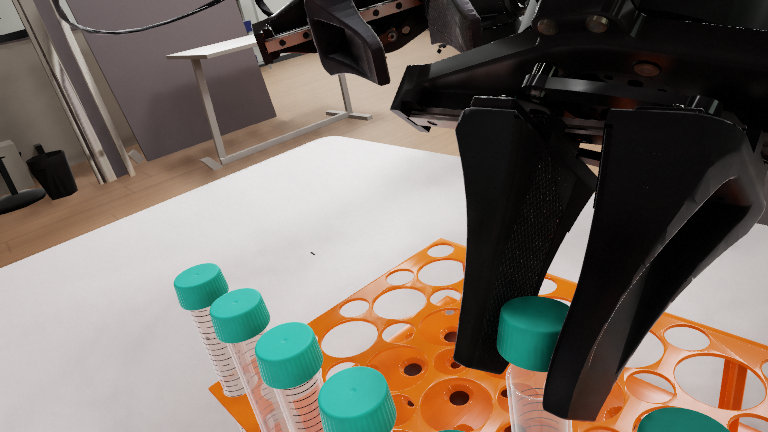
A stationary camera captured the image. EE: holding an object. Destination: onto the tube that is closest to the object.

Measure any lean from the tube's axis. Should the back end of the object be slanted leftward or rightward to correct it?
It should be slanted leftward.

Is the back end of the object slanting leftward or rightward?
It slants rightward.

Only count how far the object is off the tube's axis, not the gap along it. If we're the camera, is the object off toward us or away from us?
away from us

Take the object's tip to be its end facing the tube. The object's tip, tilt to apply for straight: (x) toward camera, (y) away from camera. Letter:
y

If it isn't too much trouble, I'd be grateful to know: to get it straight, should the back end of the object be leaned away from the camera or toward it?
Toward
